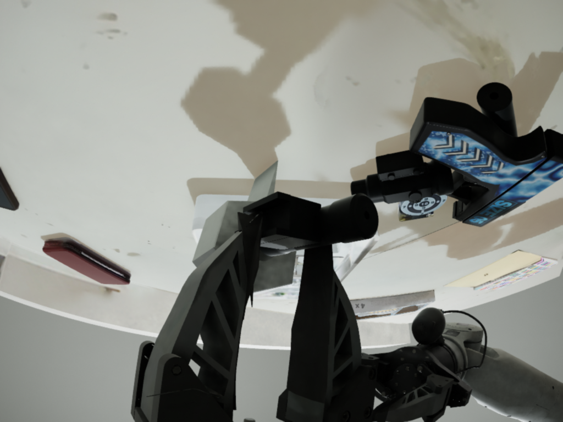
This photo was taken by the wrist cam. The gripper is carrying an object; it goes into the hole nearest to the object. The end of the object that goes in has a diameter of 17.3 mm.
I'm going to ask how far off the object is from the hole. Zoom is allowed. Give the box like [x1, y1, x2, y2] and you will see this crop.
[190, 150, 360, 320]
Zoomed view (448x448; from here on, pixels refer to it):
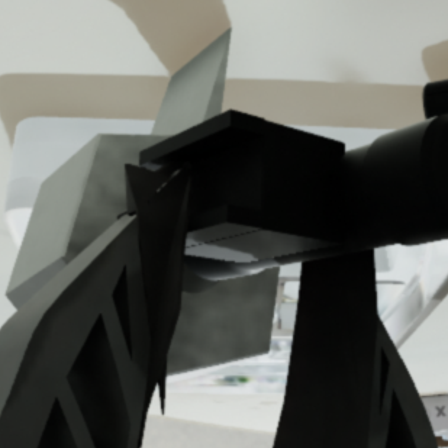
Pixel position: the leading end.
(209, 237)
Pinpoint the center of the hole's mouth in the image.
(186, 245)
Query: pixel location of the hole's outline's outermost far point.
(218, 228)
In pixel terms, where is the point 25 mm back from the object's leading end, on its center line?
(288, 218)
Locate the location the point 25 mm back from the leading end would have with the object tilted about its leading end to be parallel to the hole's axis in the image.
(292, 192)
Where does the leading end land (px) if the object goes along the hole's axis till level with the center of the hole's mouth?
(179, 253)
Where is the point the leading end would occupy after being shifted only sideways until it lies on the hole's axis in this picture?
(216, 229)
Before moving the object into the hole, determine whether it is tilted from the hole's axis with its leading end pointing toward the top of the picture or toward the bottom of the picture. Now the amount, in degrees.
8 degrees up
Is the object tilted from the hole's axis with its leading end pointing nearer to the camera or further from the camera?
further
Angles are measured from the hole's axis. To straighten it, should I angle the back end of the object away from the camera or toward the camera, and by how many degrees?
Away from the camera, 9 degrees
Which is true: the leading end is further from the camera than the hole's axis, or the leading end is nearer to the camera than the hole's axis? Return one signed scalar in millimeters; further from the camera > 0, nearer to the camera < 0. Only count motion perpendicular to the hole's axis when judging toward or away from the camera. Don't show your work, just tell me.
-2.8
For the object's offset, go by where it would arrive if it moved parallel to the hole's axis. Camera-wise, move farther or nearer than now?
Farther
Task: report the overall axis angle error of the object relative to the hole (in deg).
12
